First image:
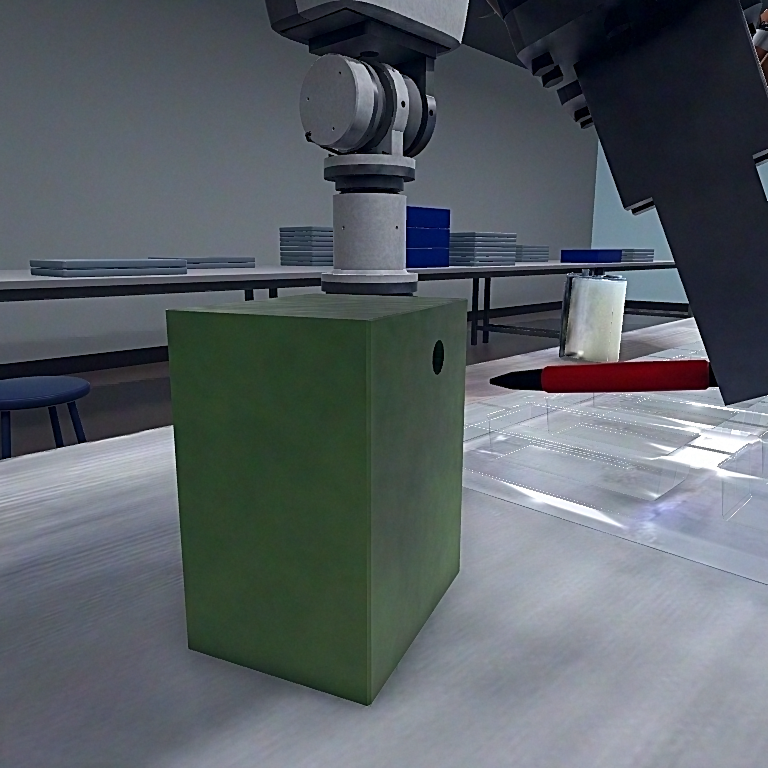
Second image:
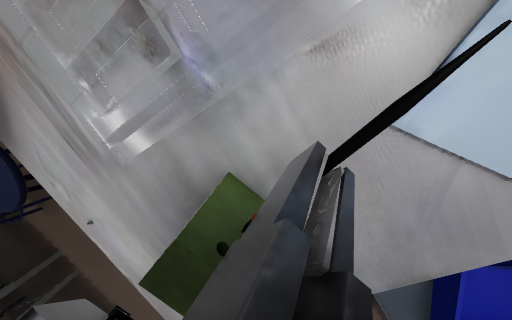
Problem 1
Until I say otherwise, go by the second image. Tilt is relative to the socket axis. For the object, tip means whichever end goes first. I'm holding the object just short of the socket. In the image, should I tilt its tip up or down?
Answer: Down
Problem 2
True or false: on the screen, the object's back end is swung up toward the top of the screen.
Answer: False
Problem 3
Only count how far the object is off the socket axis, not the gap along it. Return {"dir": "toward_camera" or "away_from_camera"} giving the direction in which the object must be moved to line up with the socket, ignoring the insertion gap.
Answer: {"dir": "toward_camera"}
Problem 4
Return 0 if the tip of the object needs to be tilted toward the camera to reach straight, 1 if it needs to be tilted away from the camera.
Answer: 0
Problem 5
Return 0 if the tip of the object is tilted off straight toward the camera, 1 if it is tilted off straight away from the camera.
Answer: 1
